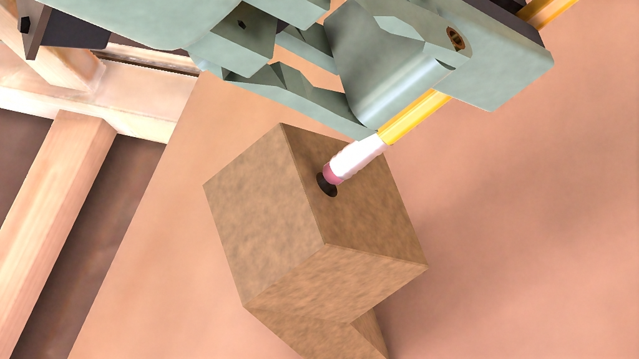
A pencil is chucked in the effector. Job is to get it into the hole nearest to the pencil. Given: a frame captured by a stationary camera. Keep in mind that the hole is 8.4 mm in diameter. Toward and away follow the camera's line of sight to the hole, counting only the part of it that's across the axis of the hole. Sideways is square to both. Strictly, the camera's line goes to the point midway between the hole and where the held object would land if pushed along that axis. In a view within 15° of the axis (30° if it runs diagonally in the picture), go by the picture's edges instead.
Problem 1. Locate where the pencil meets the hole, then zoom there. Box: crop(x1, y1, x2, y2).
crop(270, 90, 390, 210)
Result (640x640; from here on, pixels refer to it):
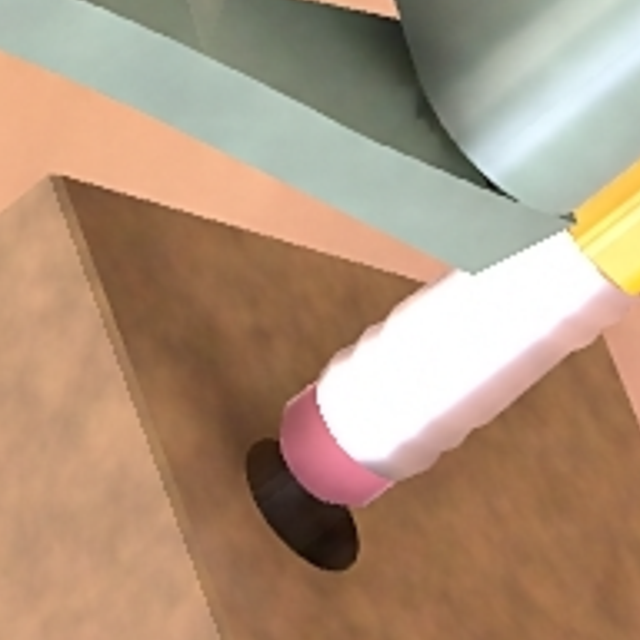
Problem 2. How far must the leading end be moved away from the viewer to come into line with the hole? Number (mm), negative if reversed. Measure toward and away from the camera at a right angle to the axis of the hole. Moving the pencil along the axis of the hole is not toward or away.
+1.0
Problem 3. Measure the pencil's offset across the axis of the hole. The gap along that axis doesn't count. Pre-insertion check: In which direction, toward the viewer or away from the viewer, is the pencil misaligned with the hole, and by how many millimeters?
Toward the viewer, 1.0 mm
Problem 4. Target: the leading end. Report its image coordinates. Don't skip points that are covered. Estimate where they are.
(312, 464)
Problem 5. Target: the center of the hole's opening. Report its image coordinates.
(302, 505)
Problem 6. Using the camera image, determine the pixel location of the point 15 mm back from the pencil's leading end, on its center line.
(513, 309)
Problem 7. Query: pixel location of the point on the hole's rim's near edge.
(271, 528)
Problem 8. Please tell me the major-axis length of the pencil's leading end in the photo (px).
128
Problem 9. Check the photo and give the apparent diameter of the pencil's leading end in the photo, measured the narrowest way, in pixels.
61
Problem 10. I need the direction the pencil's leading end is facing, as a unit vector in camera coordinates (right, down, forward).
[-0.69, 0.54, 0.48]
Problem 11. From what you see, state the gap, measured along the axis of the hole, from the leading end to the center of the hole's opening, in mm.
2.5
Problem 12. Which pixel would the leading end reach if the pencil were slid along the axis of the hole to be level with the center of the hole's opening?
(279, 490)
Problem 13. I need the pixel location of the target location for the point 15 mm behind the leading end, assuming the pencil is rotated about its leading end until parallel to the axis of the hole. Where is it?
(513, 310)
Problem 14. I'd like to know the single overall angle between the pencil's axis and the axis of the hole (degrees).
0.5
